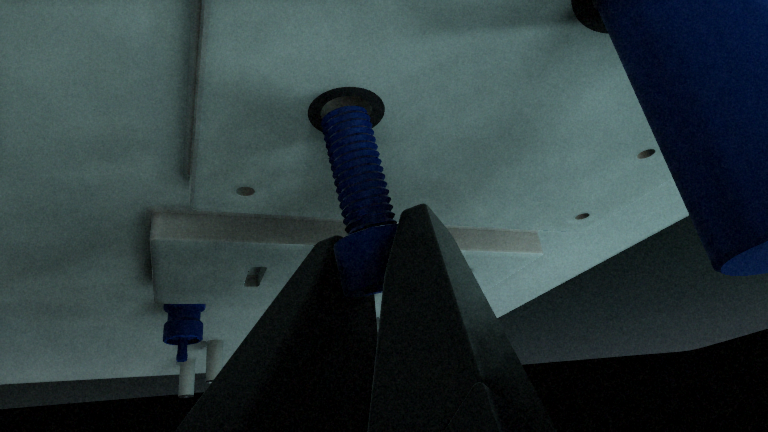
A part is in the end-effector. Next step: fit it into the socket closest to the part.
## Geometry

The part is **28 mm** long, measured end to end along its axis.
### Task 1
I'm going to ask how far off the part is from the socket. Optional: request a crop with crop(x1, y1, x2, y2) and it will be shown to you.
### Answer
crop(190, 0, 520, 330)
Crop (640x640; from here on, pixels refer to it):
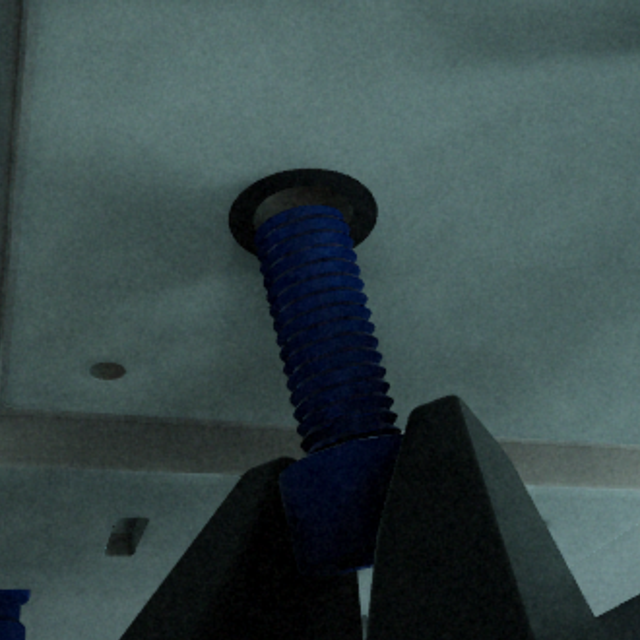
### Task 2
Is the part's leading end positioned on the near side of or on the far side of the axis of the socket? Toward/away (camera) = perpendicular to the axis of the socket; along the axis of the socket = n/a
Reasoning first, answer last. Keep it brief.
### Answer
Leading end at [300, 229], socket at [303, 219]
Gap along the axis ≈ 2.8 mm
Pushed straight in, it lands at [297, 203]
Its miss has a component of 17.2 px to the near side
Scale that way ≈ 7.42 px/mm
Offset = 17.2 / 7.42 = 2.3 mm
Final answer: Near side
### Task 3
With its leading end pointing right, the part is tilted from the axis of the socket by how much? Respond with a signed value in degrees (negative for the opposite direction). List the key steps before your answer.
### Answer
Leading end at [300, 229]
20 mm back along its center line: [354, 454]
If it were straight, that would be at [323, 442]
The difference has a component of 30.1 px right
At about 12.96 px/mm, that's 30.1 / 12.96 = 2.3 mm
Its back end leans asin(2.3 / 20) = 7° that way, so its leading end points left
Final answer: -7
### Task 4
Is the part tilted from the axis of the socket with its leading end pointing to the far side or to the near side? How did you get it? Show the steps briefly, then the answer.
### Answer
If it were straight, the part would be seen about 52° from end-on
It's seen about 64° from end-on
Its back end leans 64 - 52 = 12° to the far side, so its leading end points to the near side
Final answer: Near side
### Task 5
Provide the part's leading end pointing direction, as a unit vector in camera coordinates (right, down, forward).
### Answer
[-0.24, -0.94, 0.25]
